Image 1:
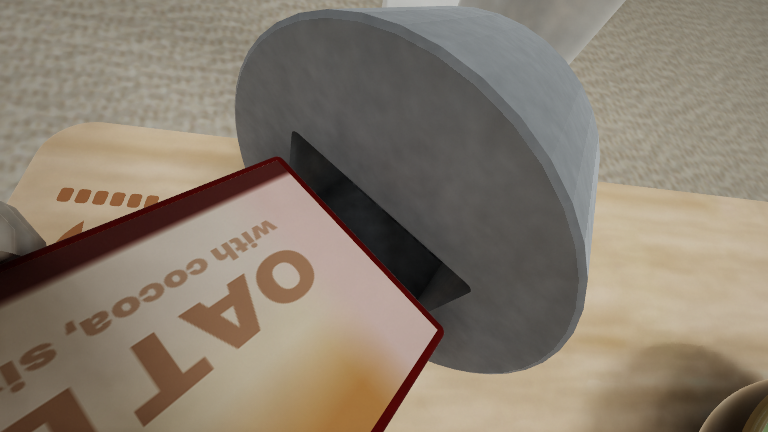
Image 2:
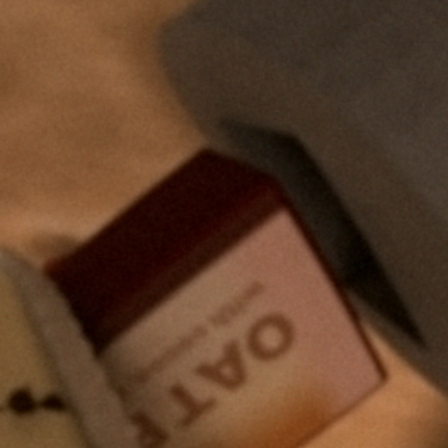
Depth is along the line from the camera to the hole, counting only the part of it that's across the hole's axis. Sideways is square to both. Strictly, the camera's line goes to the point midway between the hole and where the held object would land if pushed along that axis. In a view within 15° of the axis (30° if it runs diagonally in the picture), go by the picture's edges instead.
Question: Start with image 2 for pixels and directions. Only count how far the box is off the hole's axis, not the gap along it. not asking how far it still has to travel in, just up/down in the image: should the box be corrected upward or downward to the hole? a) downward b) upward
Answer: b

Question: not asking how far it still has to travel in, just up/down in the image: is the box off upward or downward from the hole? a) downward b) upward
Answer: a

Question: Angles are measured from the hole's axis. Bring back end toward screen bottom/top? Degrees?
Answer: Toward screen bottom, 4°

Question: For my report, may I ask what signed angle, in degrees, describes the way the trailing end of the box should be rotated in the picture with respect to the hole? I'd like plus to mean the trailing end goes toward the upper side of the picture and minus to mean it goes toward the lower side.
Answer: -4°

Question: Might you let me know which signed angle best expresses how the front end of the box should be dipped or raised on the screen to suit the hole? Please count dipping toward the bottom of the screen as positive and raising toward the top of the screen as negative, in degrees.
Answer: -4°

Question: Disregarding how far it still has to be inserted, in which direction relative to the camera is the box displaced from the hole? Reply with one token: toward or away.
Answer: away
